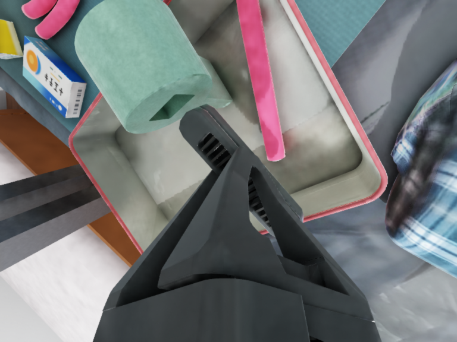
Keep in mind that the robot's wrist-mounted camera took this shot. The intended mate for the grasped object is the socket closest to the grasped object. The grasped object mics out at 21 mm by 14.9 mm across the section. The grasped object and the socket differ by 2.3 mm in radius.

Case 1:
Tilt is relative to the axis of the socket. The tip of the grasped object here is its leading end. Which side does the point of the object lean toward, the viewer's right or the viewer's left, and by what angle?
The viewer's left, 10°
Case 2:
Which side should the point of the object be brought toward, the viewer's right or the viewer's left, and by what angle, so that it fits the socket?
The viewer's right, 10°
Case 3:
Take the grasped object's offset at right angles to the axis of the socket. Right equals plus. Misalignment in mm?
7.3 mm
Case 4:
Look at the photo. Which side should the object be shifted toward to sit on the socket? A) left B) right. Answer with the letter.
A
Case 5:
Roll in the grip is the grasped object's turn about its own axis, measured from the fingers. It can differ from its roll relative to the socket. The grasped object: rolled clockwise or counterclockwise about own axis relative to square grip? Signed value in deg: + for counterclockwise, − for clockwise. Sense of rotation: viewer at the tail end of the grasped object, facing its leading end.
4
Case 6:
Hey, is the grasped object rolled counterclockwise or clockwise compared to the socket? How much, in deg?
8° counterclockwise
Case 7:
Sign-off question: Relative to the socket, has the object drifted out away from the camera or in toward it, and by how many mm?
In toward the camera, 4.5 mm
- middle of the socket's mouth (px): [172, 107]
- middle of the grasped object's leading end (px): [190, 113]
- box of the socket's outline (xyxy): [148, 94, 195, 121]
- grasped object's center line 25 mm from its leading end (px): [219, 145]
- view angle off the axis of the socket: 71°
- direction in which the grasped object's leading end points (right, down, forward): [-0.66, -0.75, -0.09]
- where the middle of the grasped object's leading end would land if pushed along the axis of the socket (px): [181, 99]
